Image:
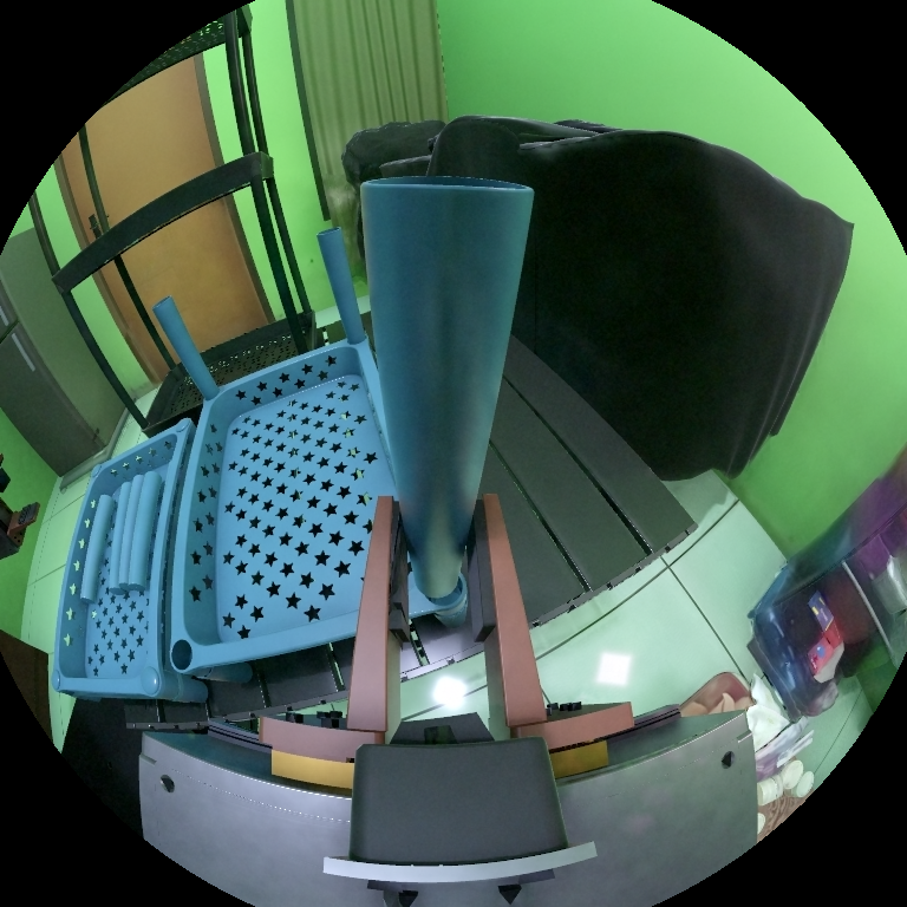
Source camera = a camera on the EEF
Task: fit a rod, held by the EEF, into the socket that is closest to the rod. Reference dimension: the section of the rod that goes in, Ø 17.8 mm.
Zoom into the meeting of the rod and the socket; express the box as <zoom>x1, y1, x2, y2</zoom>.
<zoom>330, 490, 520, 680</zoom>
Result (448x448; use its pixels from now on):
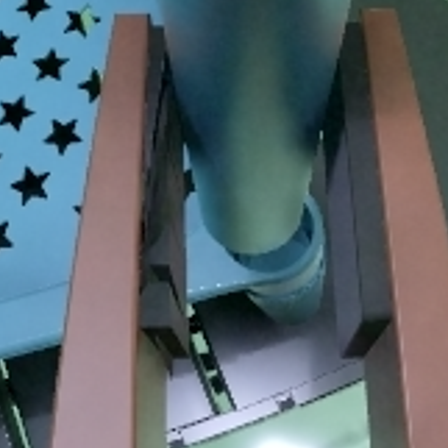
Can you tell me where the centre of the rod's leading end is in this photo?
[251, 209]
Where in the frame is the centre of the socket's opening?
[266, 227]
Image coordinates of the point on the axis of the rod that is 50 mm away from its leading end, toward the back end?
[253, 68]
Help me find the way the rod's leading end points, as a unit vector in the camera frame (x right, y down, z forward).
[-0.05, 0.65, 0.76]
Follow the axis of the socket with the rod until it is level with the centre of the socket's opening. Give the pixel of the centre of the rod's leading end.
[268, 253]
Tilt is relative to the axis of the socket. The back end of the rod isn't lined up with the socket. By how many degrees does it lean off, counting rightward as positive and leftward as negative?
+7°
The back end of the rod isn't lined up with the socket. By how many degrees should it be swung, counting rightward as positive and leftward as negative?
-7°
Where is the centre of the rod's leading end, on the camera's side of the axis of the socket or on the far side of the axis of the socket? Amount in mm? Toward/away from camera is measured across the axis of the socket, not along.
camera's side, 6 mm
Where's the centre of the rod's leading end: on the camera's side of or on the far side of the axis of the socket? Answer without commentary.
camera's side
